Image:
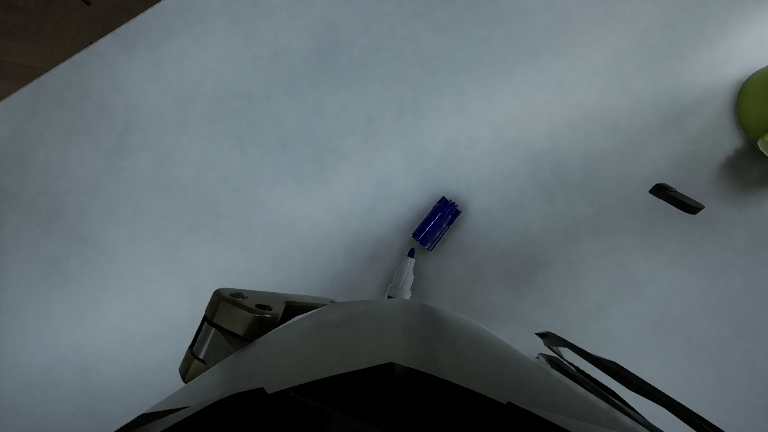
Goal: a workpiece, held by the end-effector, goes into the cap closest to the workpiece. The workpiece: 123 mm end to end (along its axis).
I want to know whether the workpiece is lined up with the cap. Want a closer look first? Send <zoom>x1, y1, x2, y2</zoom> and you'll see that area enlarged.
<zoom>380, 200, 480, 300</zoom>
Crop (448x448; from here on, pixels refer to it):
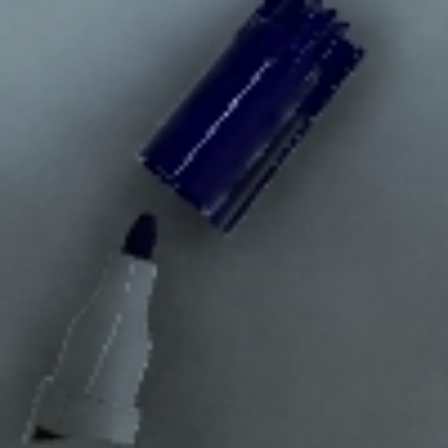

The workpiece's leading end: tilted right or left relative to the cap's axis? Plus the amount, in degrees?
left, 21°

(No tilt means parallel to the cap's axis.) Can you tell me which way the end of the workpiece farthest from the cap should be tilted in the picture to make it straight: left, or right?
Left
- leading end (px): x=149, y=211
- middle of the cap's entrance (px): x=172, y=185
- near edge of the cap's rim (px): x=174, y=182
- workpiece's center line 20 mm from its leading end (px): x=109, y=338
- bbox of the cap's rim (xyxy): [140, 159, 205, 211]
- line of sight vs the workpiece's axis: 84°
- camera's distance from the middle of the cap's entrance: 17.9 cm
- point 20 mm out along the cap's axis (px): x=94, y=282
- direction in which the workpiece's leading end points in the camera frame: [0.32, -0.93, 0.18]
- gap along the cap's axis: 6 mm
